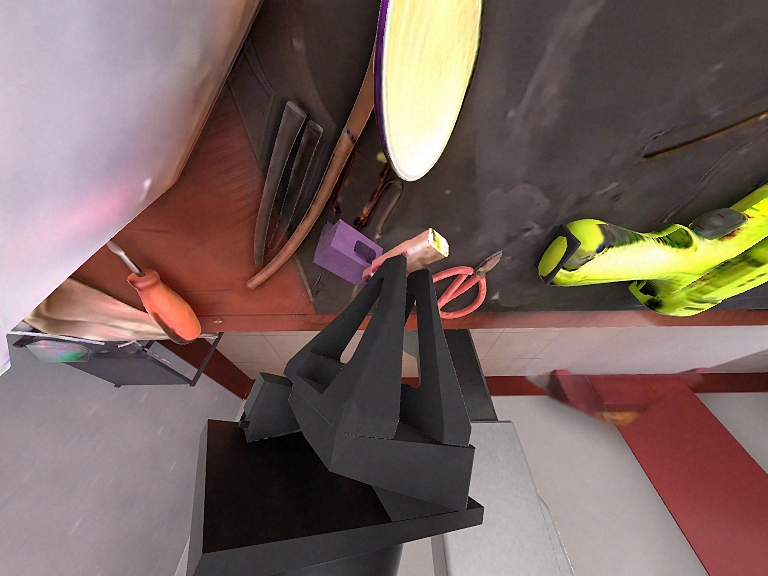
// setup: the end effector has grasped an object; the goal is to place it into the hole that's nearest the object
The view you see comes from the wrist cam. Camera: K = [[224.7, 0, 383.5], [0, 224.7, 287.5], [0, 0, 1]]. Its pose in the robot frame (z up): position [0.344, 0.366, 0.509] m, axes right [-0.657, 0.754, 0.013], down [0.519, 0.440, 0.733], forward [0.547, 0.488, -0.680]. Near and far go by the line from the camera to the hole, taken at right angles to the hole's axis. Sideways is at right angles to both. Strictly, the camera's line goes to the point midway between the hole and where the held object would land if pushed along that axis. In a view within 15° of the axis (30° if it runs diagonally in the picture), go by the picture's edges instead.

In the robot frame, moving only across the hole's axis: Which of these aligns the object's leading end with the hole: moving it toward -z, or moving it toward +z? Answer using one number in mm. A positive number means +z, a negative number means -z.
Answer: -18
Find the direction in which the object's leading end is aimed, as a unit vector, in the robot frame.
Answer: [0.95, 0.00, -0.30]
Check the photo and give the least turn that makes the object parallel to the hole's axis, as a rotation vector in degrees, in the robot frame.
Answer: [0, -1, 0]
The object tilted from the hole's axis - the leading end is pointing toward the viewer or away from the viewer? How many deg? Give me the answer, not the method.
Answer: 1° away
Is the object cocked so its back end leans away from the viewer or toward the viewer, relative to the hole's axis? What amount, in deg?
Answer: 1° toward
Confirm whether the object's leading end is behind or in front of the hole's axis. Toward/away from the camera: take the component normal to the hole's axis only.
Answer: In front
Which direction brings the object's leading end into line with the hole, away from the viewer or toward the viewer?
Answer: Away
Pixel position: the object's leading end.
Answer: (369, 277)
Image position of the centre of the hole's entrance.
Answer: (365, 252)
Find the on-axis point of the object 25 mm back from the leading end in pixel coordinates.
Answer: (393, 265)
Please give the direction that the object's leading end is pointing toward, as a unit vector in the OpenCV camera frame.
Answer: [-0.63, 0.27, 0.73]
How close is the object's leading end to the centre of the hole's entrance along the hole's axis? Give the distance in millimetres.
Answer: 2 mm
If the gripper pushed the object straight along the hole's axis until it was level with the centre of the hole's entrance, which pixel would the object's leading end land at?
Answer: (367, 278)
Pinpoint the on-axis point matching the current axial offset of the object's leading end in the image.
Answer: (366, 251)
